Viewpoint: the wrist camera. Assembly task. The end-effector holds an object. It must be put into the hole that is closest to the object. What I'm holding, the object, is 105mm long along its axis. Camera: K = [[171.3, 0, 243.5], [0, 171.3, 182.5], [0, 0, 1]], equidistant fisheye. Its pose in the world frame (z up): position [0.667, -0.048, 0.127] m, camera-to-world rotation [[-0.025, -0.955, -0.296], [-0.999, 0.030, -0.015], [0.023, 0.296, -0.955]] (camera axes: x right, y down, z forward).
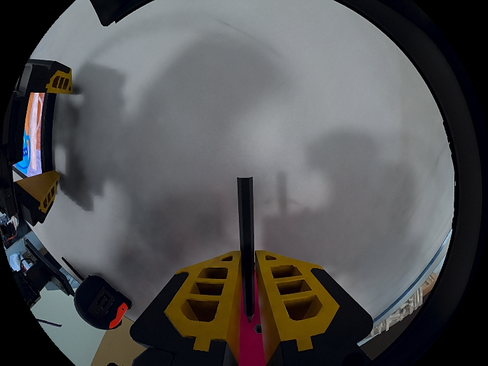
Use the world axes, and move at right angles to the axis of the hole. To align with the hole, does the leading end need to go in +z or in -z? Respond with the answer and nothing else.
+z
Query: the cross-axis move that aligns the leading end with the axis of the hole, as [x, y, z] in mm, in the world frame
[0.0, -7.7, 3.5]
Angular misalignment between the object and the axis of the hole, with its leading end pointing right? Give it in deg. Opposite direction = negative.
1.4
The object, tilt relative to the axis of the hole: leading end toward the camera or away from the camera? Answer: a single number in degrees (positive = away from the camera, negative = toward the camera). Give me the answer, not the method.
-9.3
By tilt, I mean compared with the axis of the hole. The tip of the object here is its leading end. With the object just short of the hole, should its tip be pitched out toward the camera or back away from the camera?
Back away from the camera
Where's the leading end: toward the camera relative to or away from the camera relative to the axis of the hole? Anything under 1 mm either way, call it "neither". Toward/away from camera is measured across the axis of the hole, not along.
away
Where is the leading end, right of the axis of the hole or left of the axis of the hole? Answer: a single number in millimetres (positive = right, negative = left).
-8.1
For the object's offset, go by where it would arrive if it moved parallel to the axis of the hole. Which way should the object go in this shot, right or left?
It should go right.
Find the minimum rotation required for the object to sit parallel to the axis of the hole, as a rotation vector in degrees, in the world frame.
[0, -9, 0]
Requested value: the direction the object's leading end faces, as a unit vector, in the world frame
[-0.99, -0.01, 0.16]
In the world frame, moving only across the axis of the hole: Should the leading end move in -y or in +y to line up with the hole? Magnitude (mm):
-y, 7.7 mm
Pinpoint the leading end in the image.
(249, 322)
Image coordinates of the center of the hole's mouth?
(260, 328)
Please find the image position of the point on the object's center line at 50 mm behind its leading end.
(248, 273)
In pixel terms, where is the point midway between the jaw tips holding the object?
(247, 256)
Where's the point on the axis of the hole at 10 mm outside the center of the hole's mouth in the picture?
(261, 323)
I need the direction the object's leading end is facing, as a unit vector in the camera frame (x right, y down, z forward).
[0.04, 0.99, 0.14]
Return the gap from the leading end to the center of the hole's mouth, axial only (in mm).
4.8 mm
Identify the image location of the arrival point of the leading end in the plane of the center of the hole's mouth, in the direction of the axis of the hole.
(249, 325)
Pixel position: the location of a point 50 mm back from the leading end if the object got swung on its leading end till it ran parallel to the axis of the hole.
(249, 283)
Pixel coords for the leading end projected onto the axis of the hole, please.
(260, 326)
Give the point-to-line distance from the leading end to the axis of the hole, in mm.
8.5 mm
